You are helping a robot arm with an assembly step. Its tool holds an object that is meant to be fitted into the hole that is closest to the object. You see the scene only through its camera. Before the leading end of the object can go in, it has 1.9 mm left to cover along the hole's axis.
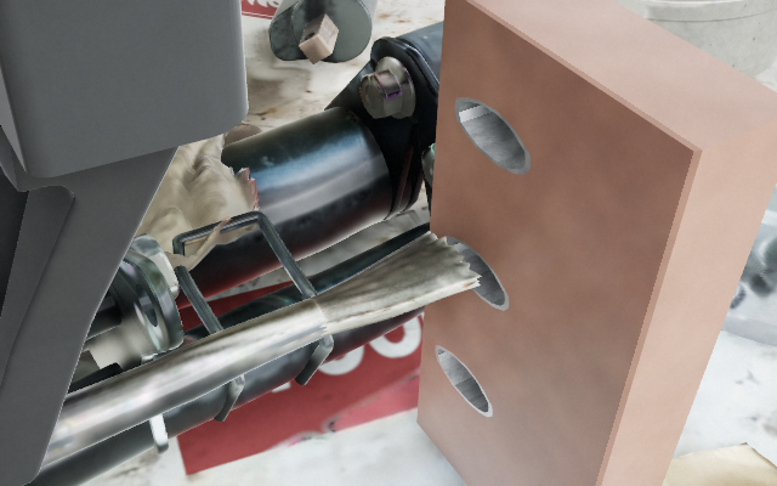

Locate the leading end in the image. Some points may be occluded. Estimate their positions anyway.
[457, 256]

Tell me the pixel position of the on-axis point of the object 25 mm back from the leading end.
[343, 304]

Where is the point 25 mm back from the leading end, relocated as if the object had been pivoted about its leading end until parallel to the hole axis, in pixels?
[344, 304]

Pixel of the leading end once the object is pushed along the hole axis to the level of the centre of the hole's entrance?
[465, 253]

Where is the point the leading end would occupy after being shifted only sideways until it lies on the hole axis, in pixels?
[467, 275]

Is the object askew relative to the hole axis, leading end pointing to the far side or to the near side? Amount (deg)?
1 deg to the near side

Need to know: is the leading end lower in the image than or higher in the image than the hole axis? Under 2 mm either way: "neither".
Higher

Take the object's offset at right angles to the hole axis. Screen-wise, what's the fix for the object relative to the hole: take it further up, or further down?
Take it further down on the screen.

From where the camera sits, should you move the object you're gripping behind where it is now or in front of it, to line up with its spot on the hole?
In front

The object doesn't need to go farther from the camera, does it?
No, it doesn't.

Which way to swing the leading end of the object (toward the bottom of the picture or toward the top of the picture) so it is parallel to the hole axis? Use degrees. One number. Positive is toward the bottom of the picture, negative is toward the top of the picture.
0
